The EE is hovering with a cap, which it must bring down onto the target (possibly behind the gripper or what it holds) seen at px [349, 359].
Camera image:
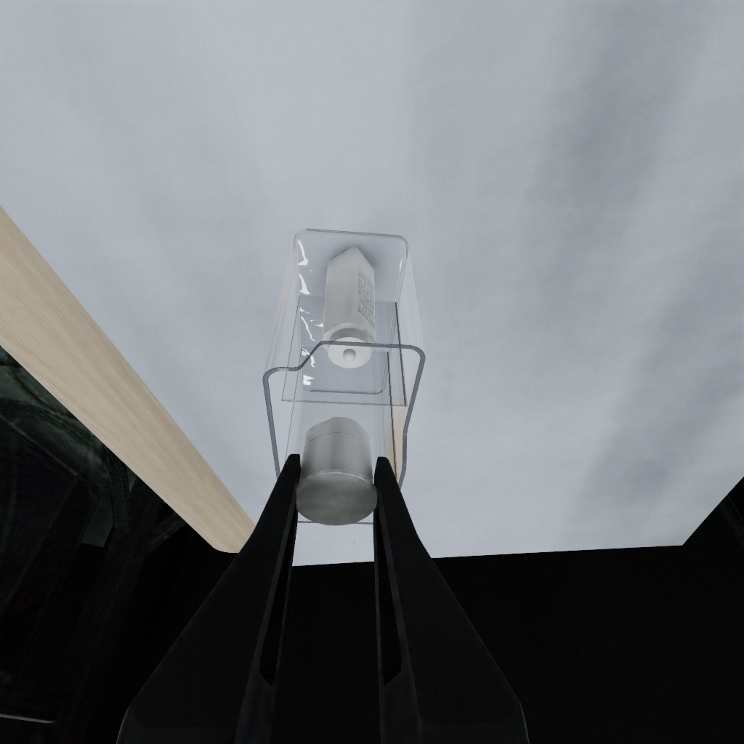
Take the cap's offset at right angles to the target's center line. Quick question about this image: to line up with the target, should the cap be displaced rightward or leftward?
It should be displaced rightward.
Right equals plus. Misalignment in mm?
-3.2 mm
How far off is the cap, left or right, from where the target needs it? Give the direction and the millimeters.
3.2 mm left
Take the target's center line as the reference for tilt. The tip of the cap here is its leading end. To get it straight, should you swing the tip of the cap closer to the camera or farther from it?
closer
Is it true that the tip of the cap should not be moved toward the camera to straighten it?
No
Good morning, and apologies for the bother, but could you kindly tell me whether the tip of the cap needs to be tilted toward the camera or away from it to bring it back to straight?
Toward
